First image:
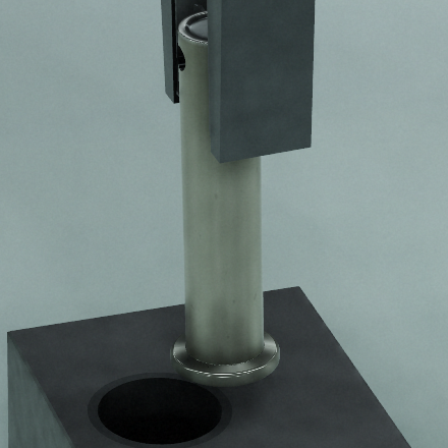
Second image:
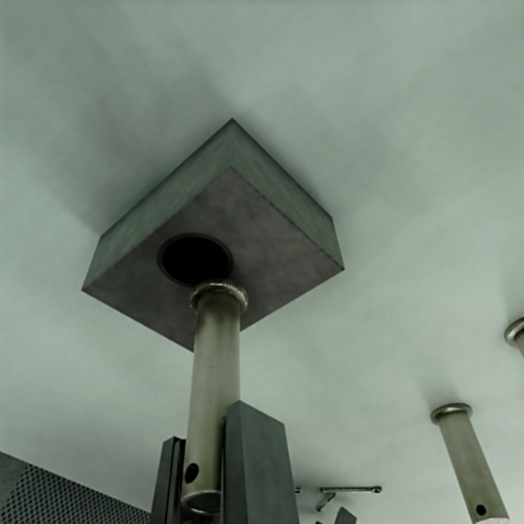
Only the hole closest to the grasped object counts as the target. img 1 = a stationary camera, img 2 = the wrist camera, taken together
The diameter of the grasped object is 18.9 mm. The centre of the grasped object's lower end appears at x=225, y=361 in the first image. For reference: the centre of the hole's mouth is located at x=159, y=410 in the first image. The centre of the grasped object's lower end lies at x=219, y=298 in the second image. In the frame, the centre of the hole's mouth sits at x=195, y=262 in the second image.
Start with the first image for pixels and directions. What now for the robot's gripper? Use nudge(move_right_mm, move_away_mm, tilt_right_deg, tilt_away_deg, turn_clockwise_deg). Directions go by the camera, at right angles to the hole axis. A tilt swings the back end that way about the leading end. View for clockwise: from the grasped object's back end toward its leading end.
nudge(-11.1, -3.4, 2, -2, 0)
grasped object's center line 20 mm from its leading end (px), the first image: x=223, y=259
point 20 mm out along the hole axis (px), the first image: x=161, y=311
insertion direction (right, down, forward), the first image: [-0.01, 0.83, 0.56]
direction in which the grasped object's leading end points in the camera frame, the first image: [0.03, 0.85, 0.53]
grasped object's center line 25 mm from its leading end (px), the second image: x=216, y=360
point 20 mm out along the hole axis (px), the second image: x=190, y=308
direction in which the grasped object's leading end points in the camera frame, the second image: [-0.05, -0.65, 0.76]
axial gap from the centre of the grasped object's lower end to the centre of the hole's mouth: 8.3 mm
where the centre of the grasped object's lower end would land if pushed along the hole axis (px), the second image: x=219, y=280
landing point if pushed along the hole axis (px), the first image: x=224, y=401
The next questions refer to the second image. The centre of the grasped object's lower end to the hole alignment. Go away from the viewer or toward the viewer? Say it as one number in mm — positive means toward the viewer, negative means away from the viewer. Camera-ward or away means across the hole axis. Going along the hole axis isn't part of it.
7.8
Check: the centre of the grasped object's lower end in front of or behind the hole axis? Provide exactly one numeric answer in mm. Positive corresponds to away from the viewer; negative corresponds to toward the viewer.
7.8
